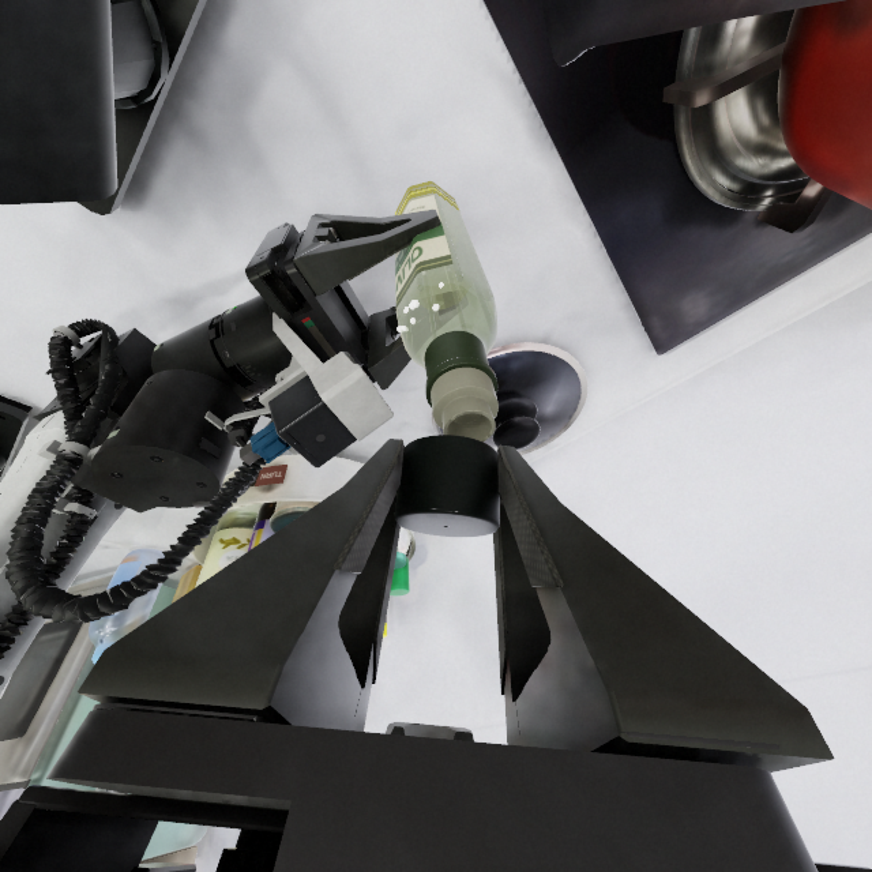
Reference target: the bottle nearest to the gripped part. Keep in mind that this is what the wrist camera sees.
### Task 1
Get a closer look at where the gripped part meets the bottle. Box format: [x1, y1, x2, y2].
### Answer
[350, 350, 540, 540]
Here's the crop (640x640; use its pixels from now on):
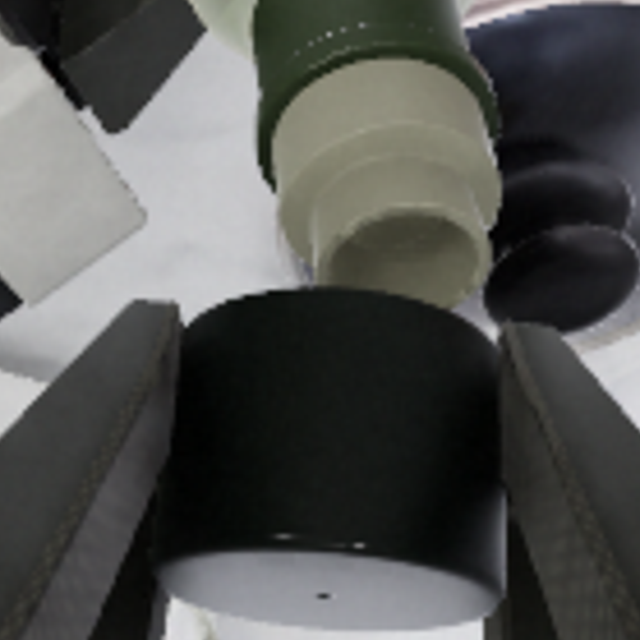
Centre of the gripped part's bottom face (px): (339, 360)
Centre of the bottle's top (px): (404, 270)
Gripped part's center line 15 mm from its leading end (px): (329, 516)
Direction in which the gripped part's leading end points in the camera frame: [0.08, -0.89, 0.46]
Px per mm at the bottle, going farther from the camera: 6.3
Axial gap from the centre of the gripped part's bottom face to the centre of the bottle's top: 15.4 mm
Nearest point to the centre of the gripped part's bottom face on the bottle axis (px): (429, 385)
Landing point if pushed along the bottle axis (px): (320, 242)
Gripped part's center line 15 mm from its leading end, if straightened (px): (361, 498)
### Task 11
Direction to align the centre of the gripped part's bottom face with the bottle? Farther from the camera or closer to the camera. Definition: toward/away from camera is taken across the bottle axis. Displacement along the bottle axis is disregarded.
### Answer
Farther
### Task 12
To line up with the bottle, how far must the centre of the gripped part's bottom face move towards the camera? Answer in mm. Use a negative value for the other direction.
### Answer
-6.6
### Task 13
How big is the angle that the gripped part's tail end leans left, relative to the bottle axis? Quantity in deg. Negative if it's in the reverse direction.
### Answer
12
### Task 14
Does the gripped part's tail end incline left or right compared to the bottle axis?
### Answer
Left
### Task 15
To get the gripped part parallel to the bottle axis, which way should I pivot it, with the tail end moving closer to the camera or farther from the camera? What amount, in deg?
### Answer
13° closer
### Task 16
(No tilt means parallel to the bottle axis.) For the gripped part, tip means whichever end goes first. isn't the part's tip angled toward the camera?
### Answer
yes
